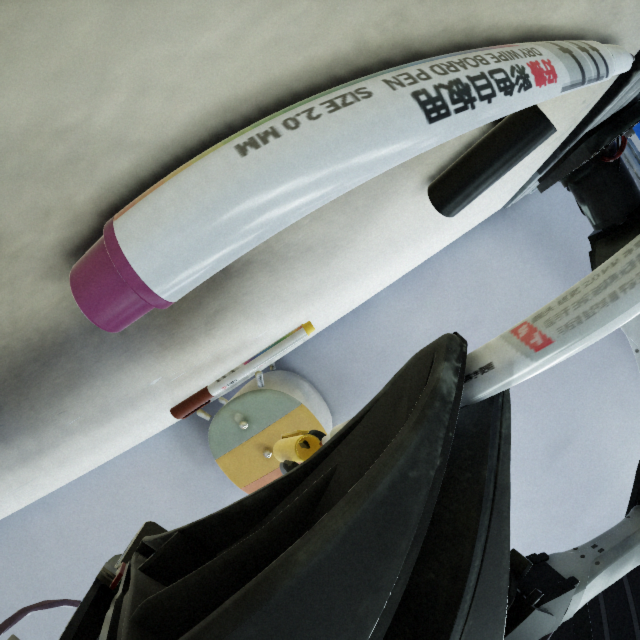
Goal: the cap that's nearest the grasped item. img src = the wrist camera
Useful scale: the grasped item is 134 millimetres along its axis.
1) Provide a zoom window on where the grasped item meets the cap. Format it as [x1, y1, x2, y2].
[260, 380, 360, 480]
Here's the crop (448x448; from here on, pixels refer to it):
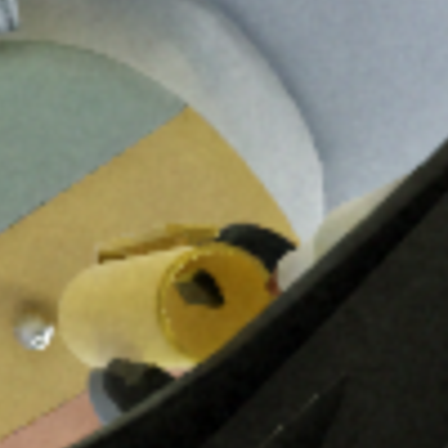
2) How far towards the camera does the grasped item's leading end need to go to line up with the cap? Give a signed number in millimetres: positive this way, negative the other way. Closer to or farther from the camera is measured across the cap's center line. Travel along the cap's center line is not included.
2.6
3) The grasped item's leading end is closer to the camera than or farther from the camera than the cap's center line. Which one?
Farther
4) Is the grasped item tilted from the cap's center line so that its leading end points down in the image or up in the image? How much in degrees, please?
Hard to tell from this view: probably between 9 degrees up and 51 degrees down. I'd look again from closer, or from another side.
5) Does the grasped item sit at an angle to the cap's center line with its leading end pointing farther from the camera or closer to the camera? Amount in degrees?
Unclear from this view: probably between 44 degrees closer and 16 degrees farther. I'd look again from closer, or from another side.
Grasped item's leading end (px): [271, 287]
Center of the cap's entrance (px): [218, 305]
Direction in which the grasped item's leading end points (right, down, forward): [-0.49, 0.49, 0.72]
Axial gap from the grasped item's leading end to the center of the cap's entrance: 6.6 mm
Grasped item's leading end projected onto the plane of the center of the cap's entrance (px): [245, 291]
